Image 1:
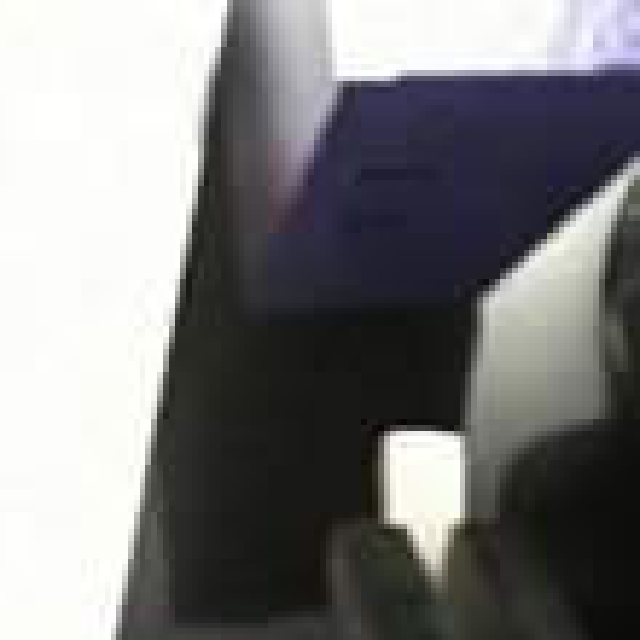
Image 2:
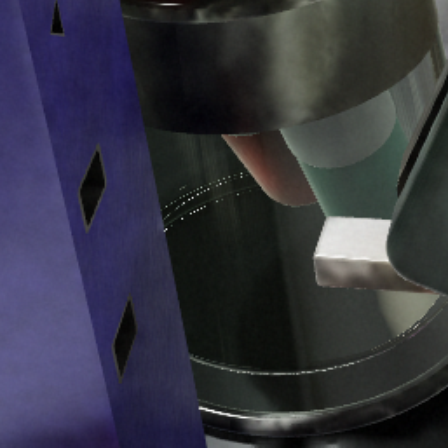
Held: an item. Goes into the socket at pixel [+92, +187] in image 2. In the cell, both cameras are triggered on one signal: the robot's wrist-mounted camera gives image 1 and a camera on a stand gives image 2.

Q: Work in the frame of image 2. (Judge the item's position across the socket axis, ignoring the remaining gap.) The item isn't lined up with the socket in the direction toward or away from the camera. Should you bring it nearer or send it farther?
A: Nearer

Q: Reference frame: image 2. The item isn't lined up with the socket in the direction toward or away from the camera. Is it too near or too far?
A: Too far

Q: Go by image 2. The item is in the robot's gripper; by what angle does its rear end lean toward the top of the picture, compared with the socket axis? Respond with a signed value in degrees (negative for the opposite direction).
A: -4

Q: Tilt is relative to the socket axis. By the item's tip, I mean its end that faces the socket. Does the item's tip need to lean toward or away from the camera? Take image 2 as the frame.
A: It needs to lean toward the camera.

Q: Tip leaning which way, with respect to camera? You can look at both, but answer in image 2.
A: Away from the camera.
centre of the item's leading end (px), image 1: (422, 436)
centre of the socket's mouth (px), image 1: (400, 173)
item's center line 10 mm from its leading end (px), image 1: (421, 542)
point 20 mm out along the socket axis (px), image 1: (421, 390)
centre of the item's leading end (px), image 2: (320, 250)
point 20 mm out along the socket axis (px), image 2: (277, 184)
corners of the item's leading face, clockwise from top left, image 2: (325, 214), (329, 244), (316, 287), (311, 256)
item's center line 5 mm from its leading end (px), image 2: (368, 253)
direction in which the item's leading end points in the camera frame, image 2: [-0.92, 0.02, 0.40]
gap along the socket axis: 23.2 mm
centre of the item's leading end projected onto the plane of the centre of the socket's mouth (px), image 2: (111, 249)
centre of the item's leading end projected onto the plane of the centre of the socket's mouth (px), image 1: (400, 196)
